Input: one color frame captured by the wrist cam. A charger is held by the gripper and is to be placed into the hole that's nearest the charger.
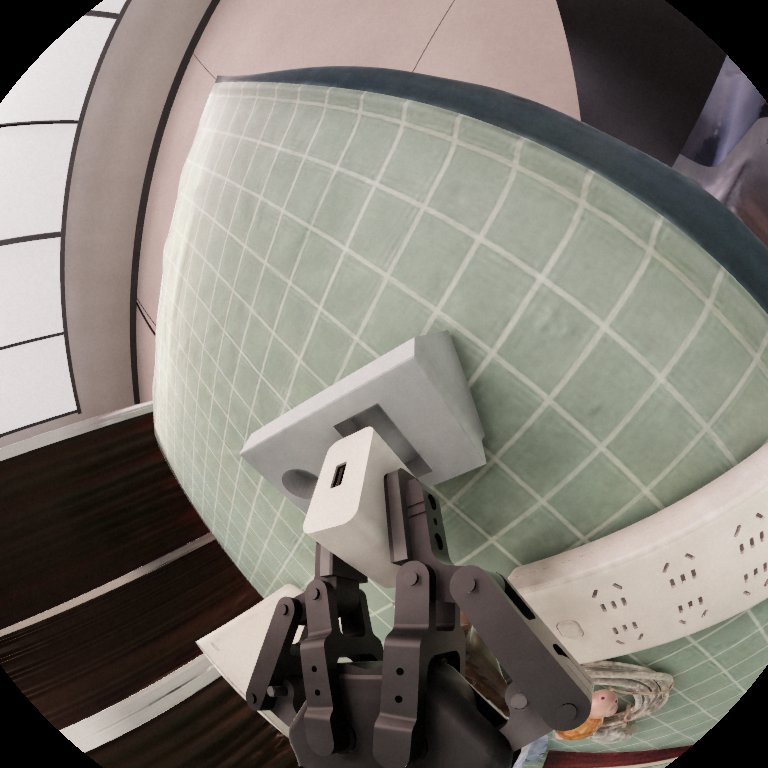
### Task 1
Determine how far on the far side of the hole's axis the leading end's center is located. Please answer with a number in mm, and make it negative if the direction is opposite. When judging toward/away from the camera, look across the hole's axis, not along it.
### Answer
3.2

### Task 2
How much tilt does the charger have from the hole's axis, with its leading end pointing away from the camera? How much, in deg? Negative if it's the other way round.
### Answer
0

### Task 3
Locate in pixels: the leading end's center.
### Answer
(382, 468)

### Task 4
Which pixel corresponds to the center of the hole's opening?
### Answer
(384, 450)

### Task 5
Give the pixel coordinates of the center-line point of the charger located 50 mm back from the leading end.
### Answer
(369, 561)

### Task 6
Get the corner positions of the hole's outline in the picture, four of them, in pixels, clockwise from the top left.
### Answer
(332, 426), (377, 403), (433, 471), (390, 487)

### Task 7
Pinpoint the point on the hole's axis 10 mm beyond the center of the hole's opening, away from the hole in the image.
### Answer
(383, 464)

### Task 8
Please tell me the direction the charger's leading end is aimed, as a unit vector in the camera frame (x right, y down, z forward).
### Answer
[0.10, -0.51, 0.85]

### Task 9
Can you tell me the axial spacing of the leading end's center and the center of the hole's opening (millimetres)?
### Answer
9.6 mm

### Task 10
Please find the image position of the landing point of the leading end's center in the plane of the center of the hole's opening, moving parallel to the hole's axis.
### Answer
(384, 455)
